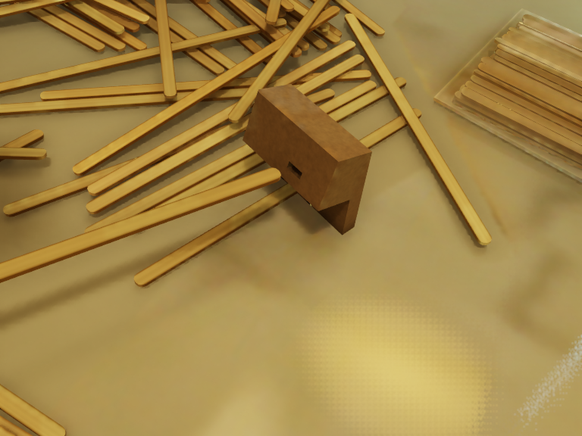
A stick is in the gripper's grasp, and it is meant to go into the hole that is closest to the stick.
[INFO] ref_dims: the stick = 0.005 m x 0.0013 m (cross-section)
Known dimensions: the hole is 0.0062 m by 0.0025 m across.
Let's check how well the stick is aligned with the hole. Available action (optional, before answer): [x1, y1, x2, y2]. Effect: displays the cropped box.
[200, 70, 360, 230]
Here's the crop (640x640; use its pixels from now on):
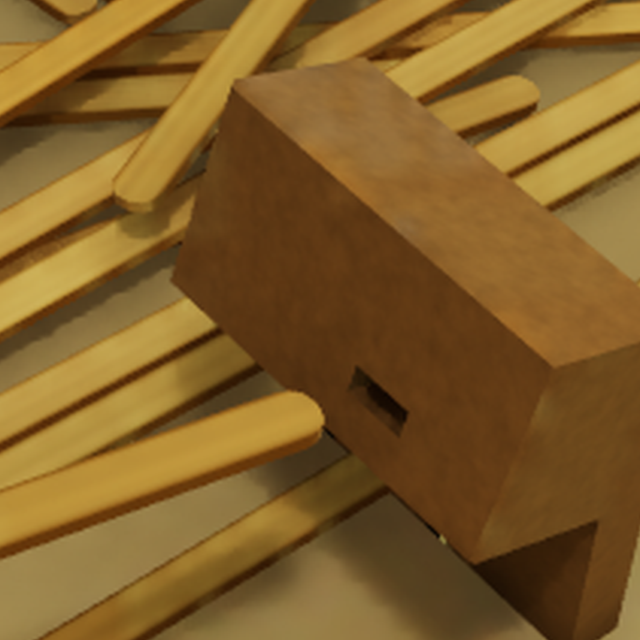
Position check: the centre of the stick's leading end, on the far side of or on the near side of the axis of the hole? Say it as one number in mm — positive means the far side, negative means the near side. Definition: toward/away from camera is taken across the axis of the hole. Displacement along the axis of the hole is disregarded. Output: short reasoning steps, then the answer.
Leading end at x=316, y=411, hole at x=377, y=401
Gap along the axis ≈ 7.1 mm
Pushed straight in, it lands at x=383, y=391
Its miss has a component of 8.1 px to the near side
Scale that way ≈ 8.82 px/mm
Offset = 8.1 / 8.82 = 0.9 mm
So: -0.9
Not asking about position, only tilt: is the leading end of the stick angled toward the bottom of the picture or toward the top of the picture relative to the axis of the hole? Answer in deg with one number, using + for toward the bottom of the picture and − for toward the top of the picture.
-3
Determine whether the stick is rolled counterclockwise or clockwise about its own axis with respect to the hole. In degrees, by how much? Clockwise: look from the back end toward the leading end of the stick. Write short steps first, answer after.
Across its leading end, its midline runs from x=301, y=391 to x=332, y=431
Matched to the hole, that would run from x=301, y=392 to x=332, y=430
So it's rolled about 2° clockwise
So: clockwise, 2°
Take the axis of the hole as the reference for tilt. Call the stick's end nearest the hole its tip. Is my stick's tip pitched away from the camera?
No.
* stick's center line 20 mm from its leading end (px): x=80, y=495
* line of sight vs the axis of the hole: 47°
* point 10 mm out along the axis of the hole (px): x=283, y=429
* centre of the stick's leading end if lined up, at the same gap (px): x=311, y=420
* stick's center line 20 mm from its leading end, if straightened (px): x=111, y=470
